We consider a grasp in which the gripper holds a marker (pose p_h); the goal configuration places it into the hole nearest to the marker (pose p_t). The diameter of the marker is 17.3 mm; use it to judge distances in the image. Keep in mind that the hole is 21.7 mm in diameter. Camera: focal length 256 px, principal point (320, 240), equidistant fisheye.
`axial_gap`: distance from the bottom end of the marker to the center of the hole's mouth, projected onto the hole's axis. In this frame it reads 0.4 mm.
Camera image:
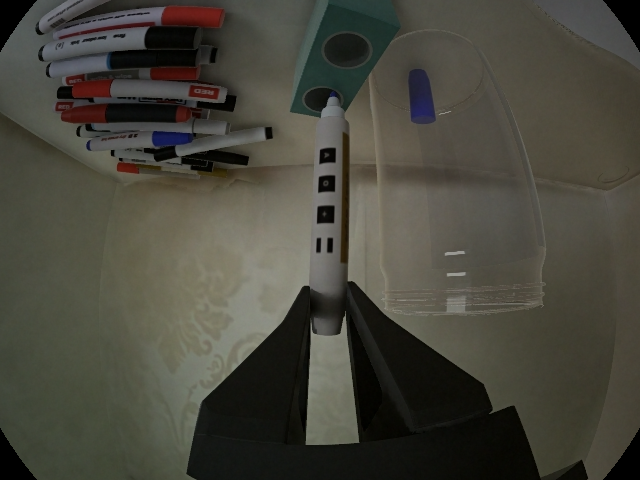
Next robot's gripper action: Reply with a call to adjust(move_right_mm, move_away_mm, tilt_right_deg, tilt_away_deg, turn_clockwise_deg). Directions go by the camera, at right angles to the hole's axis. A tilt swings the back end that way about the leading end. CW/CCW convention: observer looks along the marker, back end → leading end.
adjust(-6.0, 7.8, 1, -4, 0)
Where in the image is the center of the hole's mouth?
(322, 100)
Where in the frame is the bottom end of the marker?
(333, 92)
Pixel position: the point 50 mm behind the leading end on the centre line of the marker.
(331, 170)
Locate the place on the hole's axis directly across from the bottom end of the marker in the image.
(322, 100)
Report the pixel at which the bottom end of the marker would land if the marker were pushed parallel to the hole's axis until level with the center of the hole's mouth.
(333, 91)
